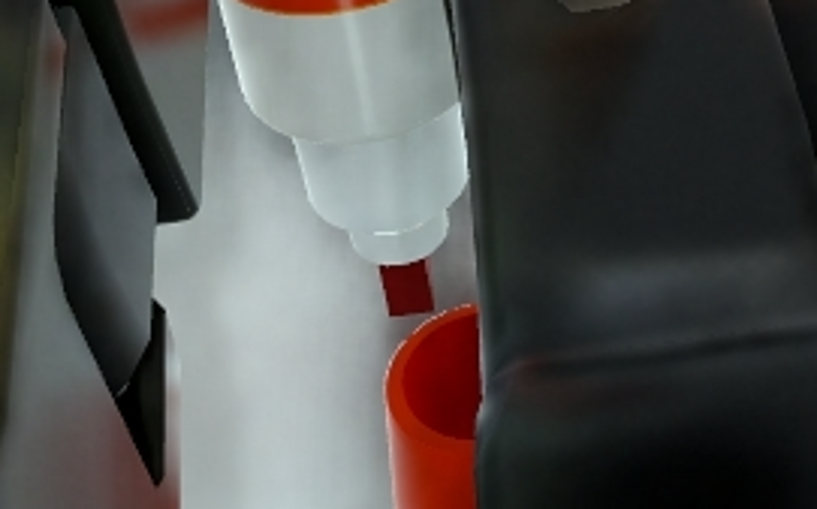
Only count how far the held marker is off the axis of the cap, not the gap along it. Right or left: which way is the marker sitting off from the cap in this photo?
left
